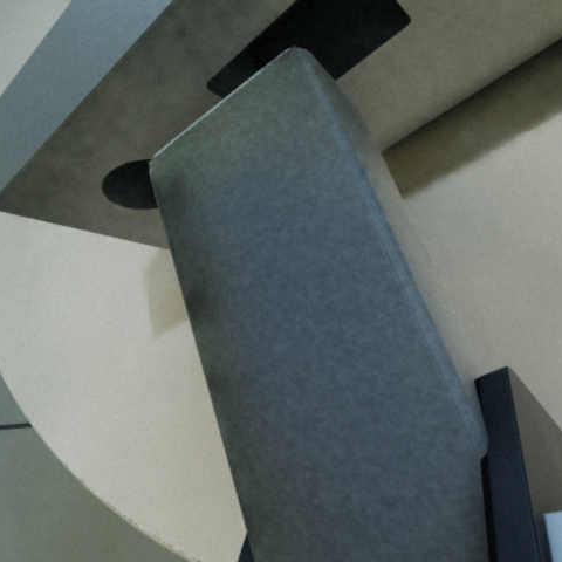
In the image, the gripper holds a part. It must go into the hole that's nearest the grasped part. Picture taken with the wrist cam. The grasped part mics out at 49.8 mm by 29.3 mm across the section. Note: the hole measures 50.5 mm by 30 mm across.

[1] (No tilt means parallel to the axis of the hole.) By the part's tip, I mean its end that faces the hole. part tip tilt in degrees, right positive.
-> -5
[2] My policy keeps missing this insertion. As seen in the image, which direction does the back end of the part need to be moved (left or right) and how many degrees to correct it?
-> Left, 5 degrees
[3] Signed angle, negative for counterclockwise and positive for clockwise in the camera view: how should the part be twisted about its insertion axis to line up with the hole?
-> -8°
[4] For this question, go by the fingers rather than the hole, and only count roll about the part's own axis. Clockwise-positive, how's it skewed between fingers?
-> +8°
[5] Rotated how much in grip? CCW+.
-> -8°
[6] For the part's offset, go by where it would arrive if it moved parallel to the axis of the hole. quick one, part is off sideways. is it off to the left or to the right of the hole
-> to the left
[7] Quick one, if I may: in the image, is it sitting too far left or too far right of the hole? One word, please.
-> left
